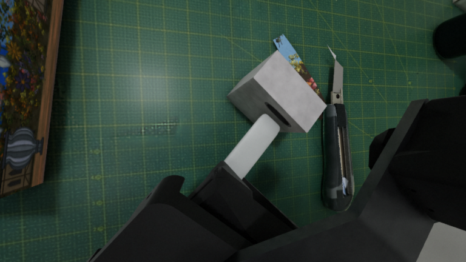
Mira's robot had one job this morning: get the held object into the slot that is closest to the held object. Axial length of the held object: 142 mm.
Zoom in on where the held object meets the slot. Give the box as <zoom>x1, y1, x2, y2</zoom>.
<zoom>210, 80, 310, 180</zoom>
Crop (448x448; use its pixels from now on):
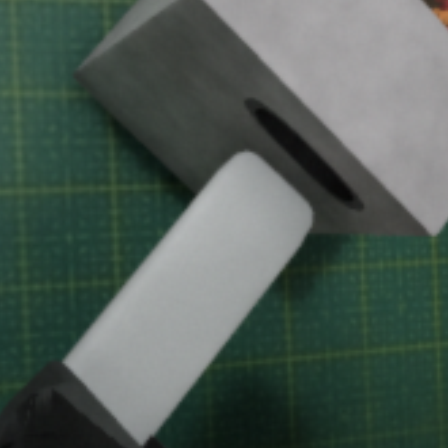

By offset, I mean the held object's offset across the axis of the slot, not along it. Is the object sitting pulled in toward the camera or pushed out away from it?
Pushed out away from the camera, 7.6 mm.

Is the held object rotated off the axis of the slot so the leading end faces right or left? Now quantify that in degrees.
0°

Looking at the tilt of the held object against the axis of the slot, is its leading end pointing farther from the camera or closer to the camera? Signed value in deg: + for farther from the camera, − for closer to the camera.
-4
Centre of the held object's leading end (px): (283, 179)
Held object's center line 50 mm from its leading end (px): (129, 372)
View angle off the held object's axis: 73°
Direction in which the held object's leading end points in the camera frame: [0.63, -0.77, 0.12]
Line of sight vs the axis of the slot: 66°

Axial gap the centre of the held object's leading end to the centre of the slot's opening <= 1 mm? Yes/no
No
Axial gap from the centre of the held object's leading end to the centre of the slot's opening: 3.5 mm
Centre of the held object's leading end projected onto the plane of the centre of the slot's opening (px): (293, 166)
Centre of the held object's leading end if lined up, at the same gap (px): (294, 169)
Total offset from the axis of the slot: 7.6 mm
